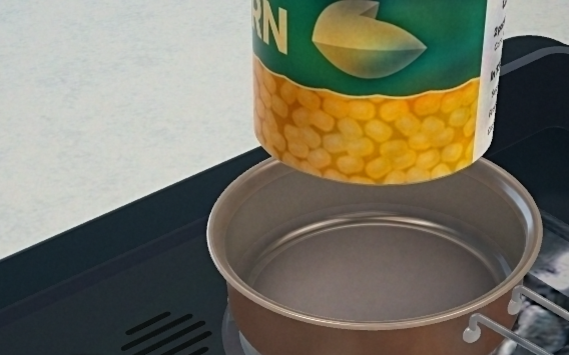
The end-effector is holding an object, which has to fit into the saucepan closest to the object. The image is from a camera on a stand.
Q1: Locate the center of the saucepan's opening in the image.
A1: [373, 220]
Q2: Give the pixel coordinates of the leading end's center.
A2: [372, 127]
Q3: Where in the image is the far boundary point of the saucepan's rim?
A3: [371, 139]
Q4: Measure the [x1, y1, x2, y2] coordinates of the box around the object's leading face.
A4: [253, 76, 491, 187]
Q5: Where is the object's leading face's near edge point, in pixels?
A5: [374, 187]
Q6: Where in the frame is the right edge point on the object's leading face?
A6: [492, 129]
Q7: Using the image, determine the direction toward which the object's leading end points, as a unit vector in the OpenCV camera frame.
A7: [0.01, 0.86, 0.51]
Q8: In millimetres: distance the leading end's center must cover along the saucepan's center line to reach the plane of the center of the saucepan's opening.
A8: 31.9 mm
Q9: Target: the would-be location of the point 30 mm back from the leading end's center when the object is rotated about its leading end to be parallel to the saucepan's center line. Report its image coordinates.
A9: [369, 29]
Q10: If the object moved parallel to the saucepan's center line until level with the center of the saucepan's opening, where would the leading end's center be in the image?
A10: [374, 220]
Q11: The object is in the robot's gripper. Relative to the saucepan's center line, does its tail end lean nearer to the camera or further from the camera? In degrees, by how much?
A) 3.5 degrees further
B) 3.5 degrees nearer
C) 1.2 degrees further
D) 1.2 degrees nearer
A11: A
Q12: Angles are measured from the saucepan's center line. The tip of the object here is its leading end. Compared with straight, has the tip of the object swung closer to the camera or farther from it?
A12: closer
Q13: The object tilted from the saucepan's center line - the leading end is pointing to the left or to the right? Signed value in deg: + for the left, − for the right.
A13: 3.4
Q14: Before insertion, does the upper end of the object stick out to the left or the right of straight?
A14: right
